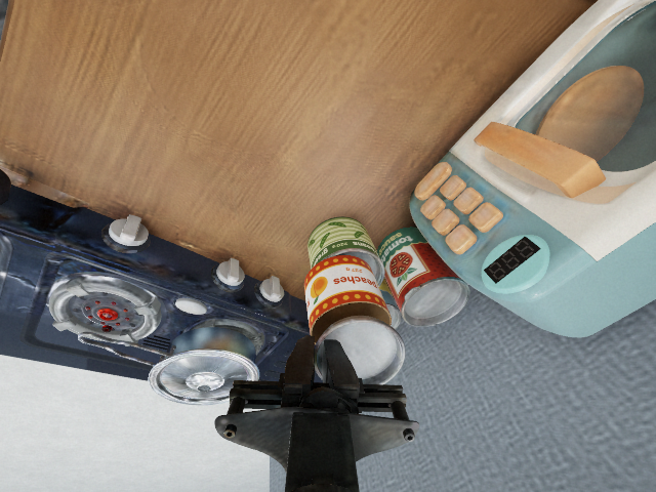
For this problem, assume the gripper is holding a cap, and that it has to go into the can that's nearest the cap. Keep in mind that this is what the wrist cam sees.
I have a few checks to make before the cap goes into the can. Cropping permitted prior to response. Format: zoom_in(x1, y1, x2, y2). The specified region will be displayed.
zoom_in(280, 290, 430, 440)
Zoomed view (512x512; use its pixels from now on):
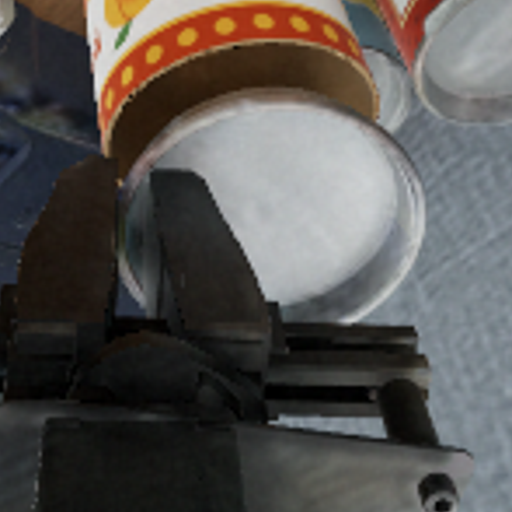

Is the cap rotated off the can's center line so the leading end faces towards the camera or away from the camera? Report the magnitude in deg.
Away, 16 degrees

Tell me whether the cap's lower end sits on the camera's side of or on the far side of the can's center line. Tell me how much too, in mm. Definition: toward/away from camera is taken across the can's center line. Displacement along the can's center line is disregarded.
Far side, 0.6 mm

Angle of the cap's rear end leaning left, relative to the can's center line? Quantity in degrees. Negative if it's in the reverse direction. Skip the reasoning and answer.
2

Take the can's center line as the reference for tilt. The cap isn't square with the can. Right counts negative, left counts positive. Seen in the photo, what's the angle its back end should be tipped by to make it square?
-2°
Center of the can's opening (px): [242, 132]
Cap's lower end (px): [263, 201]
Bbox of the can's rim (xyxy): [109, 40, 374, 211]
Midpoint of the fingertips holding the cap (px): [130, 208]
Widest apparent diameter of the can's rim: 270 px
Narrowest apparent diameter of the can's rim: 162 px
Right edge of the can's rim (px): [374, 97]
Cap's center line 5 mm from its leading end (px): [267, 217]
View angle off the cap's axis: 43 degrees
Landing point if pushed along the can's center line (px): [246, 133]
